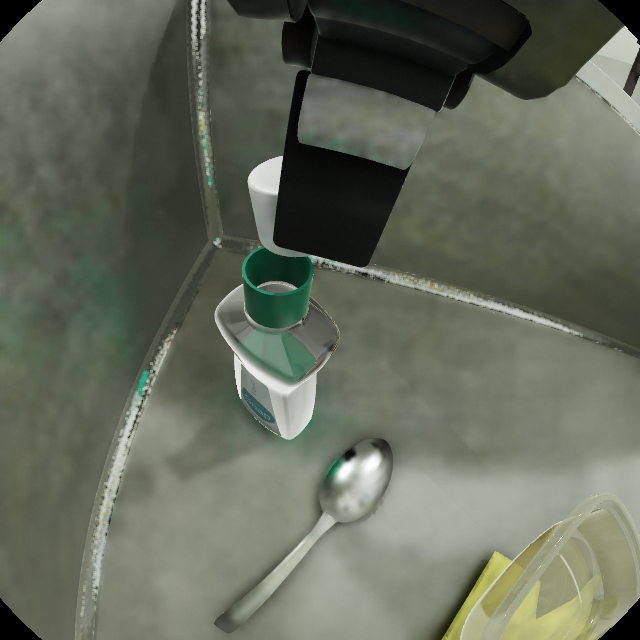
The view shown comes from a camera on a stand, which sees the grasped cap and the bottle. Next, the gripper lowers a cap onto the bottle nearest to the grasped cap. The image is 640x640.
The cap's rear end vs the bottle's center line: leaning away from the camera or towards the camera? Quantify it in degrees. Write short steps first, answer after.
If it were straight, the cap would be seen about 53° from end-on
It's seen about 52° from end-on
Its rear end leans 53 - 52 = 1° towards the camera, so its bottom points away from the camera
=> Towards, 1°
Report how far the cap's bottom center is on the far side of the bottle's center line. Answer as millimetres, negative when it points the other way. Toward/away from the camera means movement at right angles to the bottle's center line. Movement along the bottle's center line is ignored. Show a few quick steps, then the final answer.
Bottom at (300, 228), bottle at (278, 267)
Gap along the axis ≈ 8.4 mm
Pushed straight on, it lands at (298, 251)
Its miss has a component of 17.9 px away from the camera
Scale that way ≈ 2.38 px/mm
Offset = 17.9 / 2.38 = 7.5 mm
=> +7.5
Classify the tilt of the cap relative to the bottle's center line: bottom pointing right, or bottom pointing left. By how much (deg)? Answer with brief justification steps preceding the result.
Bottom at (300, 228)
10 mm back along its center line: (297, 198)
If it were straight, that would be at (304, 198)
The difference has a component of 6.6 px left
At about 3.93 px/mm, that's 6.6 / 3.93 = 1.7 mm
Its rear end leans asin(1.7 / 10) = 10° that way, so its bottom points right
=> Right, 10°
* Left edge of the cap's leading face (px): (259, 231)
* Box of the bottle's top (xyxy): [242, 244, 313, 295]
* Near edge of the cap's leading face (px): (299, 257)
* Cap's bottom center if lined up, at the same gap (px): (279, 244)
